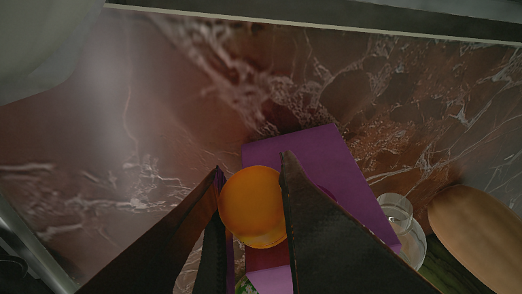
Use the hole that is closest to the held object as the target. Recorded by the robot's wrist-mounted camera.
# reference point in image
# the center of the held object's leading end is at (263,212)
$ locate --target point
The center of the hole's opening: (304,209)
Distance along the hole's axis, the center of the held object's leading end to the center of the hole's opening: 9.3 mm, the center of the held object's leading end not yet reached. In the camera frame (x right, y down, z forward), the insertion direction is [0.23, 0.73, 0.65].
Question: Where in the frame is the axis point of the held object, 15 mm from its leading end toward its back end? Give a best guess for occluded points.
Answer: (253,198)
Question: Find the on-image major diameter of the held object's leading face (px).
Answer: 69 px
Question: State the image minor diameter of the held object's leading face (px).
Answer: 63 px
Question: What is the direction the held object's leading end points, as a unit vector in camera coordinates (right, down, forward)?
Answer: [0.26, 0.58, 0.77]
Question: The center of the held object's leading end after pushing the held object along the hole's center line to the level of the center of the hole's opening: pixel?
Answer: (267,223)
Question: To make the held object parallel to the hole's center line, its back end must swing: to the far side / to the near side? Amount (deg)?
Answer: far side, 10°
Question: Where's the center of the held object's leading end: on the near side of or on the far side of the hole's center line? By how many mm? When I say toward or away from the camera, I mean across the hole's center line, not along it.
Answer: near side, 2 mm
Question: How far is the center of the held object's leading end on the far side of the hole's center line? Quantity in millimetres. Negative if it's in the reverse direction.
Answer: -2
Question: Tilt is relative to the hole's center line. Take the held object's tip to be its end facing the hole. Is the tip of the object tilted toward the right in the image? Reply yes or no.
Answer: yes
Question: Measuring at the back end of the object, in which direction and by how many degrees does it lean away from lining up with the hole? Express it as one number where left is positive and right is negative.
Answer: +4°
